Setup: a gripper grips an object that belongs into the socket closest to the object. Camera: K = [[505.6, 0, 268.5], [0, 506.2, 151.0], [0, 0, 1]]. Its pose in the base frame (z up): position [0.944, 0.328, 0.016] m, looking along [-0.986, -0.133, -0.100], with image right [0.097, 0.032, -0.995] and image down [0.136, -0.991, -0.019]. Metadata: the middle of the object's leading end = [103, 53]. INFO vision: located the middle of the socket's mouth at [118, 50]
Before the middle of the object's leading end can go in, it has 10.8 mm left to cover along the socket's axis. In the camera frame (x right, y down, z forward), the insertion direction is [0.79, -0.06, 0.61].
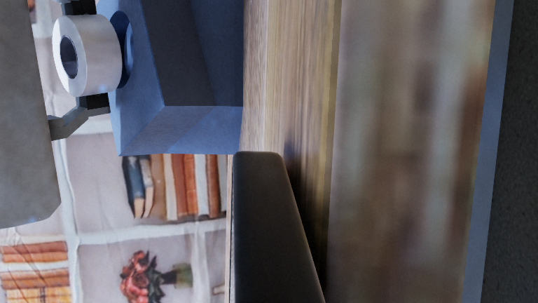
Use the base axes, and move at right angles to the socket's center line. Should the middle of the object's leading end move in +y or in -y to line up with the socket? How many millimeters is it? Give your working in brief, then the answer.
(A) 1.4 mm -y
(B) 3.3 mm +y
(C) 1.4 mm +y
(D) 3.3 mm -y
Move down in the image ≈ -3.2 mm, along [-0.04, -1.00, 0.03]
Move away from the camera ≈ 1.1 mm, along [-0.85, 0.05, 0.53]
y: -3.2 × -1.0 + 1.1 × 0.05 = 3.3 mm
=> B
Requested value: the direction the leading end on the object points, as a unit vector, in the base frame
[-0.60, 0.15, -0.79]
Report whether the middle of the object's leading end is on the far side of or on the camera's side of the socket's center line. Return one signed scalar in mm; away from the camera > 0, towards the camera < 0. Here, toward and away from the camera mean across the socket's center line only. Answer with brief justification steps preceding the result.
Leading end at [103, 53], socket at [118, 50]
Gap along the axis ≈ 10.8 mm
Pushed straight in, it lands at [118, 54]
Its miss has a component of 0.6 px towards the camera
Scale that way ≈ 0.54 px/mm
Offset = 0.6 / 0.54 = 1.1 mm
=> -1.1
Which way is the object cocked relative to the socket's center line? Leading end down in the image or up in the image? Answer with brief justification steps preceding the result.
Leading end at [103, 53]
20 mm back along its center line: [75, 56]
If it were straight, that would be at [74, 51]
The difference has a component of 4.4 px down in the image
At about 1.52 px/mm, that's 4.4 / 1.52 = 2.9 mm
Its back end leans asin(2.9 / 20) = 8° that way, so its leading end points up in the image
=> Up
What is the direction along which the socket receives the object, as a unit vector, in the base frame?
[-0.53, 0.00, -0.85]
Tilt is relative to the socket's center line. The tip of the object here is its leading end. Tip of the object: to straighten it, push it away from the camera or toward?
Toward
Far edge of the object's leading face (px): [87, 53]
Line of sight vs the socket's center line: 69 degrees
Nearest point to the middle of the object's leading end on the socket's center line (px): [103, 48]
